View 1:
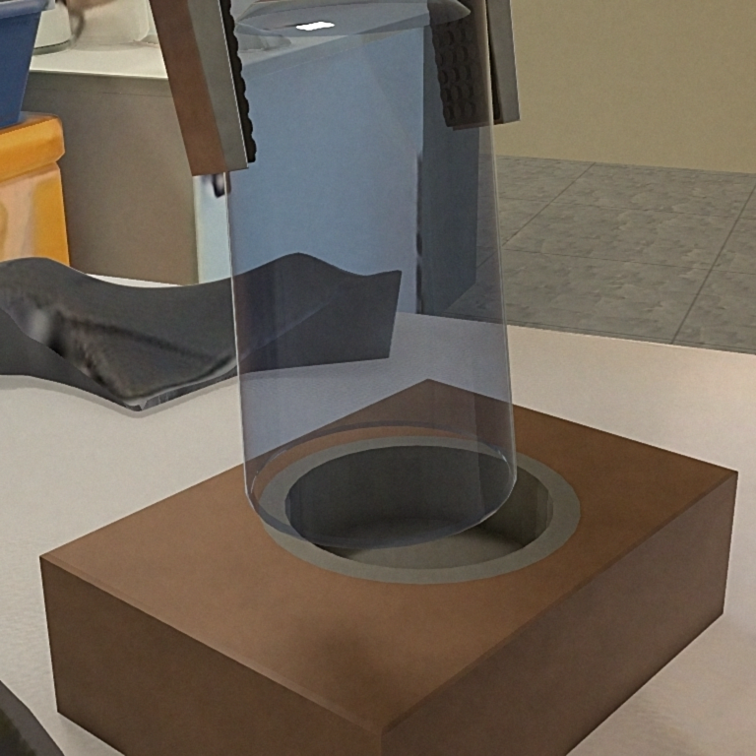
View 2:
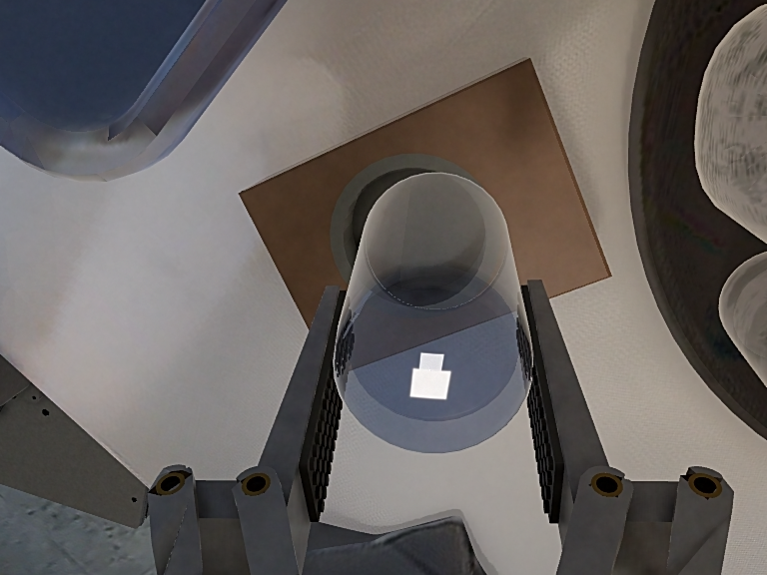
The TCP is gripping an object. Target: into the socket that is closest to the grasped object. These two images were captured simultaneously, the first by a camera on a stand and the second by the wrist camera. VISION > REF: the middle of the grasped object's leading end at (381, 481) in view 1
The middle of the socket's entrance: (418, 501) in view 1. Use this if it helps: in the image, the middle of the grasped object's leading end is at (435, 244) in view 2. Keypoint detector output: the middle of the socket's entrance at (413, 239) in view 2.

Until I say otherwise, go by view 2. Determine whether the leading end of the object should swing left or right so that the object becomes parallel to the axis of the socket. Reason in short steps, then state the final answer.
Leading end at (435, 244)
50 mm back along its center line: (434, 282)
If it were straight, that would be at (425, 281)
The difference has a component of 8.2 px right
At about 2.77 px/mm, that's 8.2 / 2.77 = 3.0 mm
Its tail end leans asin(3.0 / 50) = 3° that way, so its leading end points left
=> right
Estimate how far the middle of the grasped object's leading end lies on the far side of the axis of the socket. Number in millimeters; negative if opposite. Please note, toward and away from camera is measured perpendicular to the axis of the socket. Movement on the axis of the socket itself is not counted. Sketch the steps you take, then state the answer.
View 2: leading end at (435, 244), socket at (413, 239)
View 1: leading end at (381, 481), socket at (418, 501)
Let g be the gap along the axis, d the offset away from view 2's camera, and s the offset to the right in view 2
s ≈ 9.6 mm
In view 2 it looks -1.4 mm out along the axis: 0.28 g + 0.96 d - 0.06 s = -1.4
In view 1 it looks 4.4 mm out along the axis: 0.89 g + 0.45 d - 0.09 s = 4.4
Solving: g = 7.4 mm, d = -3.0 mm
=> -3.0
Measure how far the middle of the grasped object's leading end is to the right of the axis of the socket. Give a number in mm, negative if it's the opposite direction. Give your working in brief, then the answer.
Leading end at (435, 244), socket at (413, 239)
Gap along the axis ≈ 7.5 mm
Pushed straight in, it lands at (436, 239)
Its miss has a component of 21.6 px right
Scale that way ≈ 2.25 px/mm
Offset = 21.6 / 2.25 = 9.6 mm
=> 9.6
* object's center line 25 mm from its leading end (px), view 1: (374, 383)
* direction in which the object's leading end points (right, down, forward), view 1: [0.06, 0.92, 0.39]
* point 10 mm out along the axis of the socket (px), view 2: (411, 245)
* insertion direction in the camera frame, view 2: [0.14, -0.33, 0.93]
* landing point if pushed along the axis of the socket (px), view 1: (381, 510)
